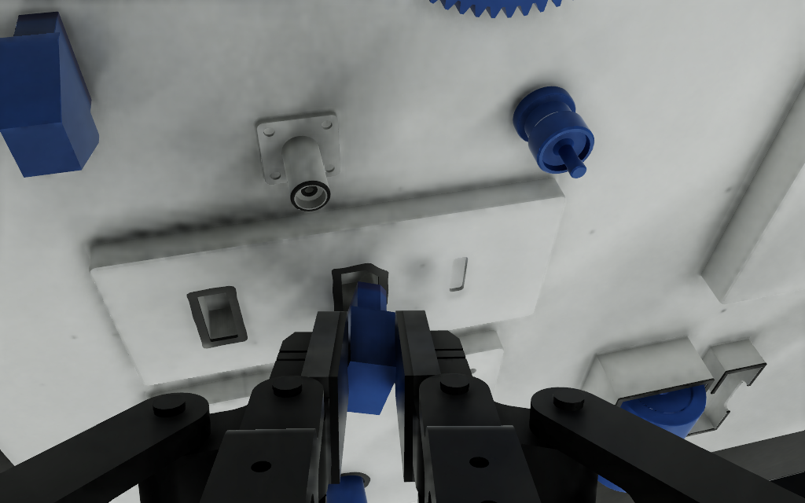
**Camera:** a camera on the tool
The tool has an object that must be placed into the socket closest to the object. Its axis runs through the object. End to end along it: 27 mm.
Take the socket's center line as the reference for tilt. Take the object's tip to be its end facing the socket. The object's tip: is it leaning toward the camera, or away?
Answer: away

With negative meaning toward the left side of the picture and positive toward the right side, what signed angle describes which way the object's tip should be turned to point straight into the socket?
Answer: -11°
